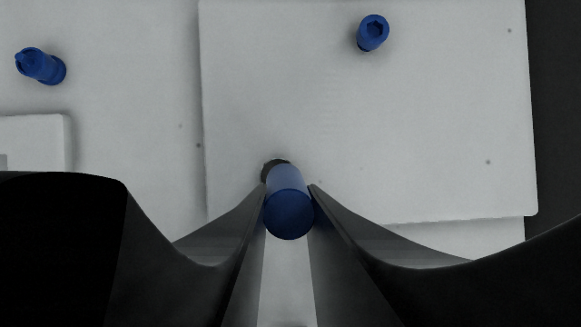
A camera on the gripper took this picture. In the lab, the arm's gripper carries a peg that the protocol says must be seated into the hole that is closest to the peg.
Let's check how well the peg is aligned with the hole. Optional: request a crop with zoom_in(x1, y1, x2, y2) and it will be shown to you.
zoom_in(230, 130, 340, 240)
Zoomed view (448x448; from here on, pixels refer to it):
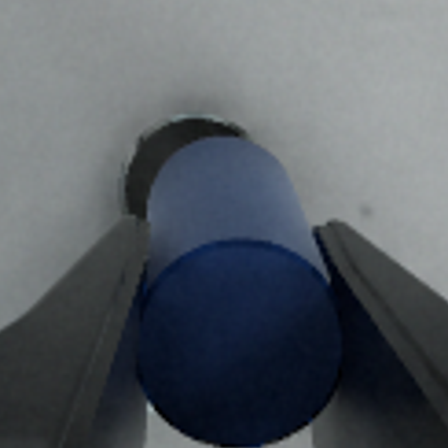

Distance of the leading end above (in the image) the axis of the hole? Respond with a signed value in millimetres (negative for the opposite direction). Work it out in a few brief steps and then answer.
Leading end at [222, 209], hole at [195, 190]
Gap along the axis ≈ 4.6 mm
Pushed straight in, it lands at [221, 207]
Its miss has a component of 17.6 px toward the bottom of the picture
Scale that way ≈ 9.13 px/mm
Offset = 17.6 / 9.13 = 1.9 mm
So: -1.9

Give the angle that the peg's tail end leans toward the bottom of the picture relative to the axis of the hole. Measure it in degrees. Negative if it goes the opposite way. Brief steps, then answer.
Leading end at [222, 209]
30 mm back along its center line: [231, 279]
If it were straight, that would be at [229, 218]
The difference has a component of 61.2 px toward the bottom of the picture
At about 11.65 px/mm, that's 61.2 / 11.65 = 5.3 mm
Its tail end leans asin(5.3 / 30) = 10° that way, so its leading end points toward the top of the picture
So: 10

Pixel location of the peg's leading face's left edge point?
[147, 209]

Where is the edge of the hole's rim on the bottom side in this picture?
[195, 267]

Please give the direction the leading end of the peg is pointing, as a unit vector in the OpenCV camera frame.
[-0.04, -0.15, 0.99]

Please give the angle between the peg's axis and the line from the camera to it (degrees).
12°
